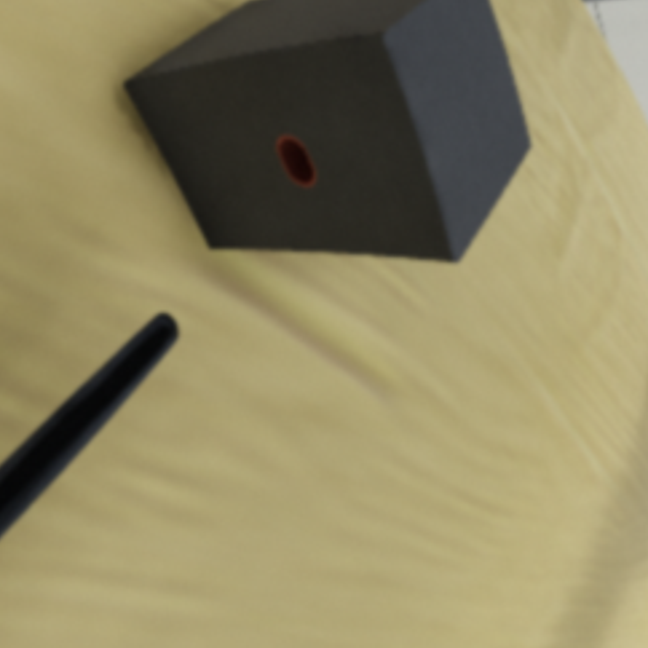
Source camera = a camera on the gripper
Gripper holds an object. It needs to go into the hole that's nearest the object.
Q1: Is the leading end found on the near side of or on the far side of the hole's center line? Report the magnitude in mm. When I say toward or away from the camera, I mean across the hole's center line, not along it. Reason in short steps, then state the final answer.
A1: Leading end at (173, 321), hole at (296, 161)
Gap along the axis ≈ 34.5 mm
Pushed straight in, it lands at (303, 187)
Its miss has a component of 14.0 px to the far side
Scale that way ≈ 4.82 px/mm
Offset = 14.0 / 4.82 = 2.9 mm
Answer: far side, 2.9 mm
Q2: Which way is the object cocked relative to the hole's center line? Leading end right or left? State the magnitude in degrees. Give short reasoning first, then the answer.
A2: Leading end at (173, 321)
20 mm back along its center line: (67, 428)
If it were straight, that would be at (71, 427)
The difference has a component of 2.3 px left
At about 8.84 px/mm, that's 2.3 / 8.84 = 0.3 mm
Its back end leans asin(0.3 / 20) = 1° that way, so its leading end points right
Answer: right, 1°
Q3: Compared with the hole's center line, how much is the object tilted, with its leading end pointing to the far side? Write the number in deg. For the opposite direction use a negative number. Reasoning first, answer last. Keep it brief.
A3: If it were straight, the object would be seen about 56° from end-on
It's seen about 60° from end-on
Its back end leans 60 - 56 = 4° to the far side, so its leading end points to the near side
Answer: -4
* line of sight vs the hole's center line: 41°
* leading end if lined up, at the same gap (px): (162, 292)
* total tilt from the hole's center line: 3°
